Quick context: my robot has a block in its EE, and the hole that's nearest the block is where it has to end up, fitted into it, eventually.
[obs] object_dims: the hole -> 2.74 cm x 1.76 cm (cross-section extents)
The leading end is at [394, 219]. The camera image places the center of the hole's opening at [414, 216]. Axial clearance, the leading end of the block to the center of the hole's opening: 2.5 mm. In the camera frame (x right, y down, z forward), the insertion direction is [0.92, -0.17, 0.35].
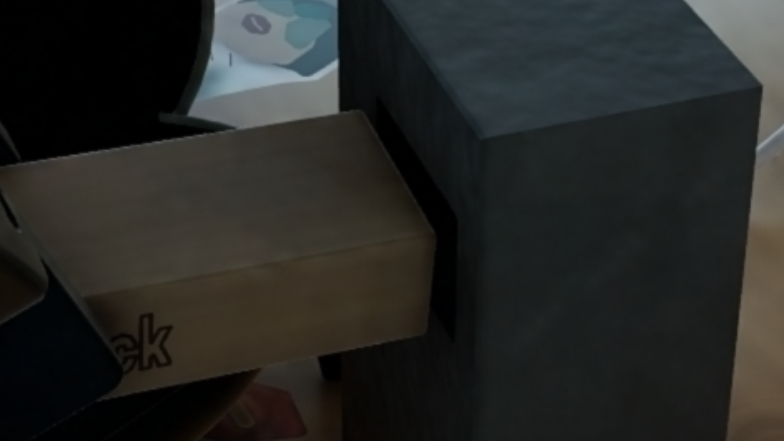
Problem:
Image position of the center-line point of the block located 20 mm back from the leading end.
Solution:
[227, 249]
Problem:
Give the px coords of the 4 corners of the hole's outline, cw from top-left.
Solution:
[376, 93], [457, 217], [454, 345], [376, 215]
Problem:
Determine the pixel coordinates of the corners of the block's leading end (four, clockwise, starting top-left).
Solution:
[362, 106], [439, 235], [427, 336], [354, 205]
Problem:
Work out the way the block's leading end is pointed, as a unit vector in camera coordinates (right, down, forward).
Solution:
[0.91, -0.15, 0.39]
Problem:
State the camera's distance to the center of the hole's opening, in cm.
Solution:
26.4 cm
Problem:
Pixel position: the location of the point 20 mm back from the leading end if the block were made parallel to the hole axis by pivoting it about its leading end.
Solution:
[226, 253]
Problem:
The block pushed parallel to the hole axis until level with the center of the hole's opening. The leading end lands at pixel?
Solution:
[415, 215]
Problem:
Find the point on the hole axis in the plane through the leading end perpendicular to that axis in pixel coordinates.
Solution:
[394, 220]
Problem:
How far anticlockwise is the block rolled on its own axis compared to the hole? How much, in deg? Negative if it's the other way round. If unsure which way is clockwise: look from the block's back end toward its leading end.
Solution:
-5
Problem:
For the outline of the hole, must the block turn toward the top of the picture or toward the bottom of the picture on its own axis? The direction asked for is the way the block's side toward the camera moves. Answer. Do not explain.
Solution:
Up
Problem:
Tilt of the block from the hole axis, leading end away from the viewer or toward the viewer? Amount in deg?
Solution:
3° away
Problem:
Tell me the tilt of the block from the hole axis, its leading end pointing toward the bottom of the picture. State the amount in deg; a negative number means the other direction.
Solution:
1
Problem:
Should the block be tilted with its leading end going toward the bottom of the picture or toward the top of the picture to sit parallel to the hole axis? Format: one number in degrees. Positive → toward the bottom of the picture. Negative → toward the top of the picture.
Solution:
-1
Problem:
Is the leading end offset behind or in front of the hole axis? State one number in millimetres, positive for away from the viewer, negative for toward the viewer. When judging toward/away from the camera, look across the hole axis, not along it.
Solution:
-0.2
